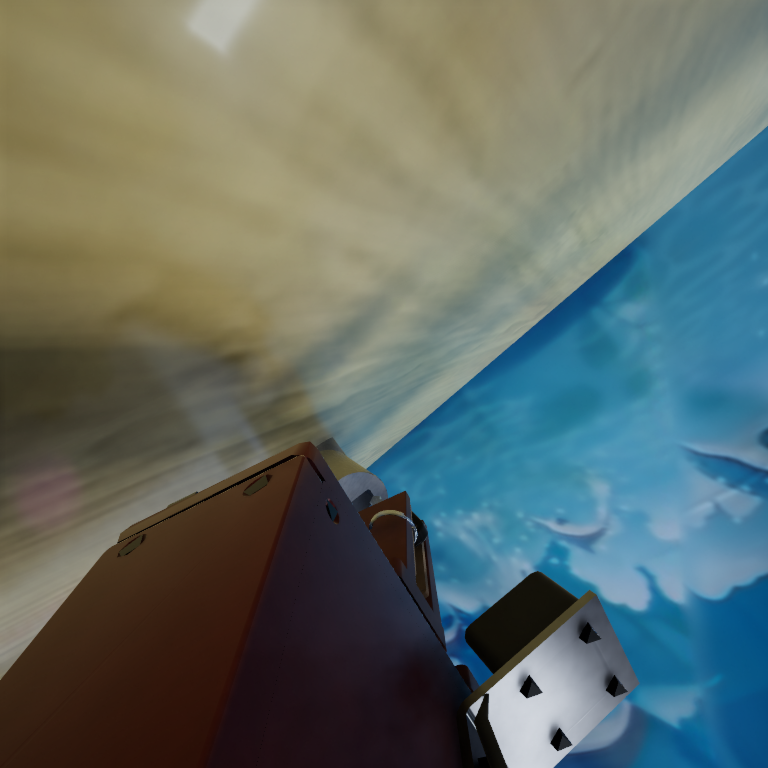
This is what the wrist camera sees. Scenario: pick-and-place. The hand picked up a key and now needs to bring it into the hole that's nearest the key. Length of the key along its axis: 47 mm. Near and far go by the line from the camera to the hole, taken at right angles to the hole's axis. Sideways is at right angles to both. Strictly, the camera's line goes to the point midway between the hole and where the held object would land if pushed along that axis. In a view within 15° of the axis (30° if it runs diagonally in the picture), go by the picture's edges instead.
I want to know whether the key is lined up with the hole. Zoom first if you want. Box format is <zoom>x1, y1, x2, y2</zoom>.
<zoom>320, 450, 420, 550</zoom>
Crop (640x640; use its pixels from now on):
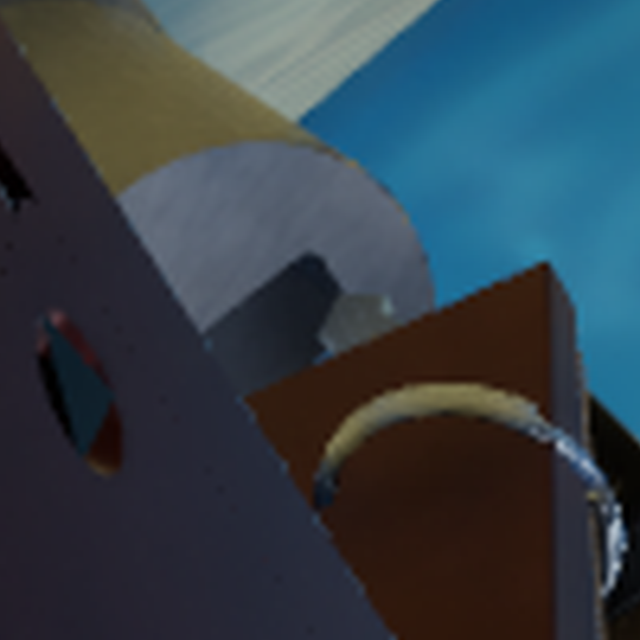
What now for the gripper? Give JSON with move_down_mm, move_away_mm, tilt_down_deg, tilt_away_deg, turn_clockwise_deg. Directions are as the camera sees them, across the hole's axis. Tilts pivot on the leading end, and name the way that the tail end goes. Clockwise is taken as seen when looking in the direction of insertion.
{"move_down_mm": 7.6, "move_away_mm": -2.3, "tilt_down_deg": -10, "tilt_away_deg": 7, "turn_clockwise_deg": 0}
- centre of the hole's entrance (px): [233, 365]
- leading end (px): [344, 303]
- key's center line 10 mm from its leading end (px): [381, 367]
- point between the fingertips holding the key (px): [437, 464]
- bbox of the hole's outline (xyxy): [100, 244, 360, 488]
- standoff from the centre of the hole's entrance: 3 mm
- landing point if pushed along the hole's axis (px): [327, 291]
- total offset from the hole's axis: 8 mm
